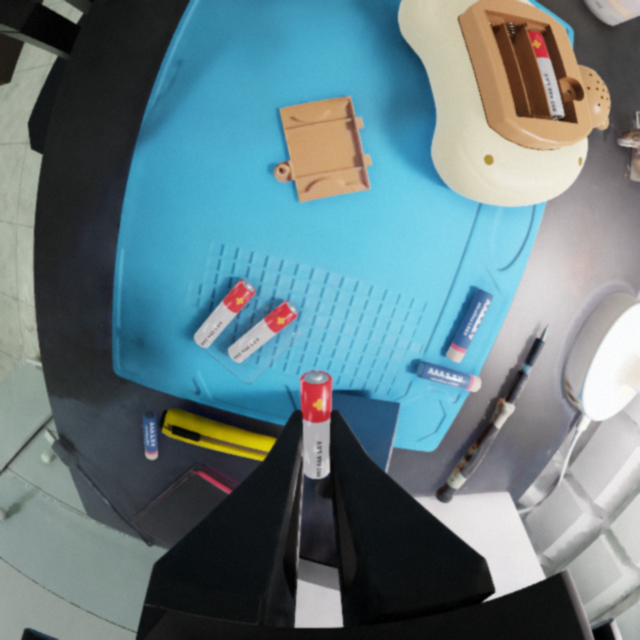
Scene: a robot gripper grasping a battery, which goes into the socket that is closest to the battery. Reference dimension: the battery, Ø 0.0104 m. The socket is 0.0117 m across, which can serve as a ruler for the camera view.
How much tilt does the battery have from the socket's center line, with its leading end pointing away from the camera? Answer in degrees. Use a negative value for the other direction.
-1
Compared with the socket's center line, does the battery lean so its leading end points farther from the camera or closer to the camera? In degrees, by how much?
1° closer
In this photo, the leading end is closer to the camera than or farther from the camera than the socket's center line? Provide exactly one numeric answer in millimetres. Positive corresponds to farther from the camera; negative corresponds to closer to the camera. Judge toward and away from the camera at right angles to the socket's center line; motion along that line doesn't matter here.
4
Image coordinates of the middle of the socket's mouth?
[330, 487]
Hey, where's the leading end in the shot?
[316, 470]
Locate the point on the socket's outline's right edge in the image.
[345, 487]
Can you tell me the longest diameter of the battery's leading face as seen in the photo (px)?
26
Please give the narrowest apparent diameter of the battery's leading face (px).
18
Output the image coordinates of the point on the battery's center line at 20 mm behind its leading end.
[316, 432]
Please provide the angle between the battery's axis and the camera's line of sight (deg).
44
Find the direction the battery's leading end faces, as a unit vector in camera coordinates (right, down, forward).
[0.00, 0.95, 0.33]
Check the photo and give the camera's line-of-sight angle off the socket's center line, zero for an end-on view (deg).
39
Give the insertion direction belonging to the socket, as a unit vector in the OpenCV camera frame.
[0.01, 0.94, 0.35]
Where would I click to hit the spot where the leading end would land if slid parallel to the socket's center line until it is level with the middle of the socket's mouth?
[316, 481]
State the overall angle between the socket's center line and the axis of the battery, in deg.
2
